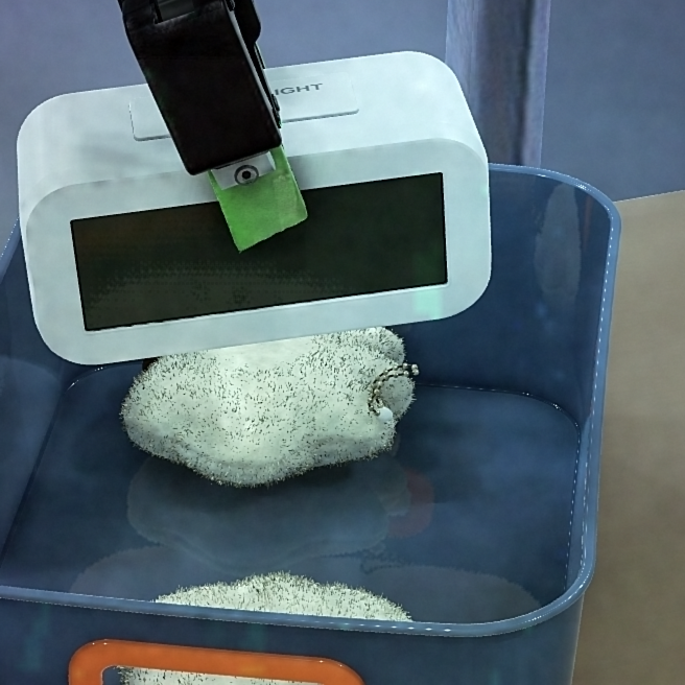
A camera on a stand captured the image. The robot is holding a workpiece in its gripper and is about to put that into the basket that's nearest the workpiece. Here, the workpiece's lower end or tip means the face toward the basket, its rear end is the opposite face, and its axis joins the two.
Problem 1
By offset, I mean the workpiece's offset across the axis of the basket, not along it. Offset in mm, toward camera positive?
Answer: -3.8 mm
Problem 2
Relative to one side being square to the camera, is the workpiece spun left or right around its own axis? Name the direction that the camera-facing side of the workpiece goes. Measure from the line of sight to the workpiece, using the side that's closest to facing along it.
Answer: Right
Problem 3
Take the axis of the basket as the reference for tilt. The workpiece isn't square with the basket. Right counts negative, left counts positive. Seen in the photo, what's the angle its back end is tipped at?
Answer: 5°
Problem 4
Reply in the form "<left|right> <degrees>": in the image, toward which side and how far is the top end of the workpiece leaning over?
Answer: left 5
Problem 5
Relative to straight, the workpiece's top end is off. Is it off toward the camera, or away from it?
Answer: toward
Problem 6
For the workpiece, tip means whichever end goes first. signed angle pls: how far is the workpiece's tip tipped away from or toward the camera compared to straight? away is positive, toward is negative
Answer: +8°
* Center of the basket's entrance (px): (285, 363)
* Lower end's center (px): (261, 300)
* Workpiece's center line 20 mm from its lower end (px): (257, 247)
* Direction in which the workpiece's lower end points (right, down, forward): [0.05, 0.80, 0.60]
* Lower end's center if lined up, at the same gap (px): (286, 306)
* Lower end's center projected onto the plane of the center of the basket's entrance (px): (261, 357)
